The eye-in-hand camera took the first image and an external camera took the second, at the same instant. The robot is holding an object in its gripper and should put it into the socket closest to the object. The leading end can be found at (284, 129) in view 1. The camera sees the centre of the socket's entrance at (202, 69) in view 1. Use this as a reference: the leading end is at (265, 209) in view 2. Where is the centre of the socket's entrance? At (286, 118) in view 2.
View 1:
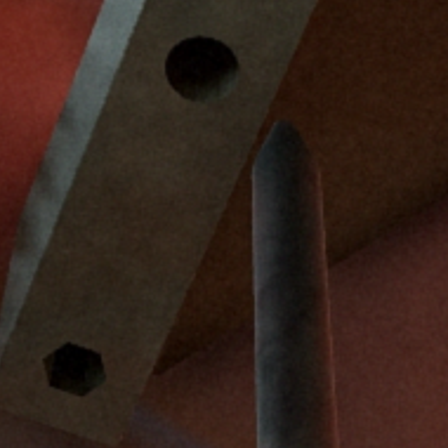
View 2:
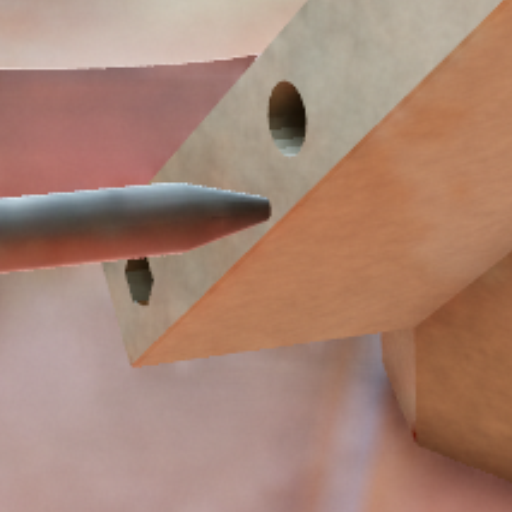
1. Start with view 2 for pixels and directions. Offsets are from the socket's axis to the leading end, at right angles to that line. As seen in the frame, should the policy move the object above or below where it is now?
Above
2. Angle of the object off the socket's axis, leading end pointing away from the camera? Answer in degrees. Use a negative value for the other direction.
3
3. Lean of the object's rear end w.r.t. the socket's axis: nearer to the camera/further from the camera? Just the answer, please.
Nearer
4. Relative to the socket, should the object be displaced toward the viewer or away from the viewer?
Away from the viewer
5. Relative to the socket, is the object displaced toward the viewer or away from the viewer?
Toward the viewer
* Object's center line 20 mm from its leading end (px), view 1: (285, 245)
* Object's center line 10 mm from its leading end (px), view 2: (156, 219)
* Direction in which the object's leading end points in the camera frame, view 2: [0.88, -0.07, 0.48]
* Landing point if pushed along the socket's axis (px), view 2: (312, 203)
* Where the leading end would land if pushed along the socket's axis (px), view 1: (285, 103)
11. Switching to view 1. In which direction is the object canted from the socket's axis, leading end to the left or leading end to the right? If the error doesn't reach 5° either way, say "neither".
neither
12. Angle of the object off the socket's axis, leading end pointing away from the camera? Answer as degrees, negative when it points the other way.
3
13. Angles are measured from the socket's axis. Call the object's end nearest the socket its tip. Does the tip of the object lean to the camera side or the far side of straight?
It leans to the far side, by 3°.
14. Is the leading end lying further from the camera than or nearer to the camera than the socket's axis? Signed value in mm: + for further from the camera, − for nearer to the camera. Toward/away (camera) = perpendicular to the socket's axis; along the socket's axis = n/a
2
